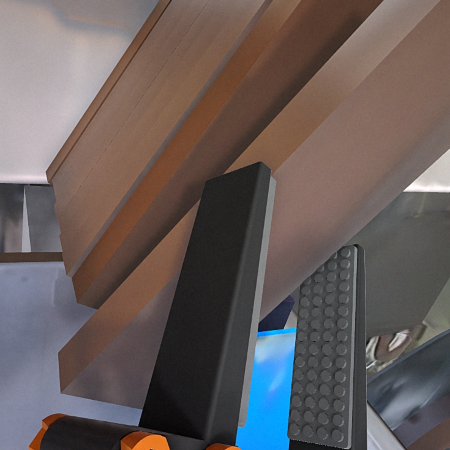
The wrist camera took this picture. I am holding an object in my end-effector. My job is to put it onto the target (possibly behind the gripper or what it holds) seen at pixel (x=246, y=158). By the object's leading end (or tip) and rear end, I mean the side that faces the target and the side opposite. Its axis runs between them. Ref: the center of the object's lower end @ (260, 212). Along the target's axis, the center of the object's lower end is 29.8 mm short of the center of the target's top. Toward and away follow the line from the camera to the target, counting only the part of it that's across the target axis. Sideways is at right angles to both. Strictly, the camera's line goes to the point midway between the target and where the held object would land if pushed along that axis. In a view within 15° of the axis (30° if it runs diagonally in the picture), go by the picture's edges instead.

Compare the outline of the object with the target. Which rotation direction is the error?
Clockwise
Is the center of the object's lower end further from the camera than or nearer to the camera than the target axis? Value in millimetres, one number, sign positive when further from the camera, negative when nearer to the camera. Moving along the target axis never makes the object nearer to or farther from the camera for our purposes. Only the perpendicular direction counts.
-1
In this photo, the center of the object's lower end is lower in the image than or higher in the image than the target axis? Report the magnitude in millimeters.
Lower, 11 mm
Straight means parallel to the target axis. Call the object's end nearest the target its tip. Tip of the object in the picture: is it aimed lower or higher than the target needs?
higher
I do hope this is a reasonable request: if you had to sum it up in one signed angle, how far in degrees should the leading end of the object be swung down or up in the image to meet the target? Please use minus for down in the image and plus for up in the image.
-6°
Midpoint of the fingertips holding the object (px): (291, 216)
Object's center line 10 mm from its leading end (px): (272, 229)
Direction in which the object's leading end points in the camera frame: [-0.32, -0.60, 0.74]
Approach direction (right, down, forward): [-0.38, -0.52, 0.77]
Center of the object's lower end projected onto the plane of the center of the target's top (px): (225, 177)
